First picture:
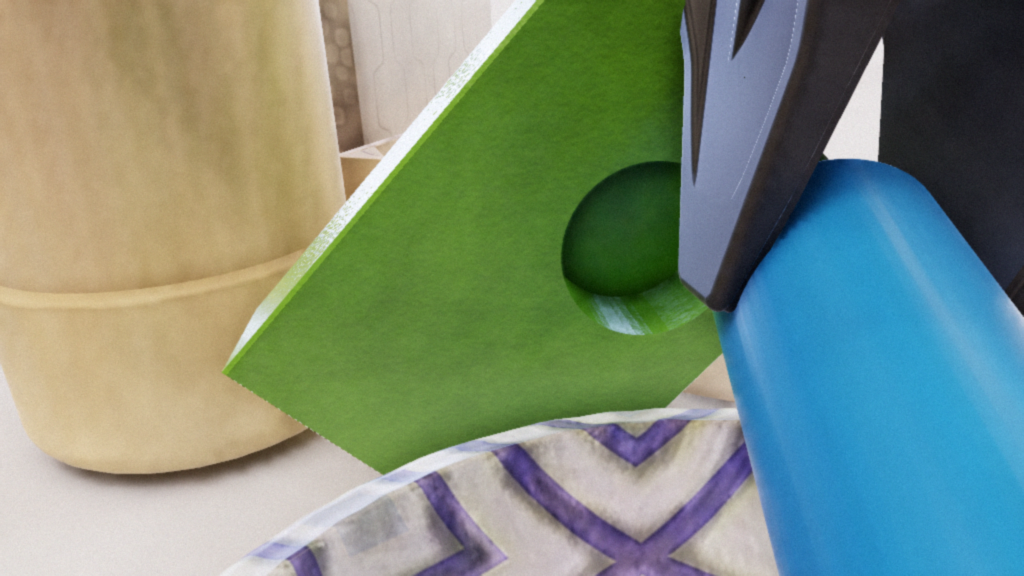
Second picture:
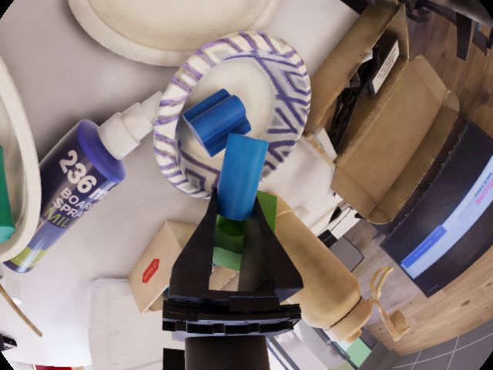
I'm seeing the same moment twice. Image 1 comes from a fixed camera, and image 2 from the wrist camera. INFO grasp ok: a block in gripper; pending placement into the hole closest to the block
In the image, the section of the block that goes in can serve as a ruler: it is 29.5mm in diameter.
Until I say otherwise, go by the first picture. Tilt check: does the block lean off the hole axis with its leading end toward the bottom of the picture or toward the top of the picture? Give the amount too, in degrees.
18.2 degrees up

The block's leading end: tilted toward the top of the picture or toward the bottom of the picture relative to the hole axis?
up

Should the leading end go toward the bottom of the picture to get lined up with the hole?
yes

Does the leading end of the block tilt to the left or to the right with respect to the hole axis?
right

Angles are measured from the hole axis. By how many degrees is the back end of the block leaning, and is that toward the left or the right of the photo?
9.4°, toward the left.
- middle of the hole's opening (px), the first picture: (651, 252)
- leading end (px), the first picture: (817, 255)
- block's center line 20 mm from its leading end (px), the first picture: (868, 365)
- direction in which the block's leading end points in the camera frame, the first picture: [0.05, -0.64, 0.76]
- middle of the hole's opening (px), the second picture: (232, 223)
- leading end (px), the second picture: (232, 211)
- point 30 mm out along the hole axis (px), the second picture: (241, 199)
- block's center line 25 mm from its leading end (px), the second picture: (238, 181)
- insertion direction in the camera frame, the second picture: [-0.27, 0.77, 0.57]
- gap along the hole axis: 28.2 mm
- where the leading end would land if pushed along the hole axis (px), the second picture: (224, 233)
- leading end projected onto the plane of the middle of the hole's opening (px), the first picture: (730, 200)

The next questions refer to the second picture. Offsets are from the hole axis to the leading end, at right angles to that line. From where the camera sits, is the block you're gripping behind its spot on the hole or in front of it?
In front

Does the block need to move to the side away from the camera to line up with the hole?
Yes
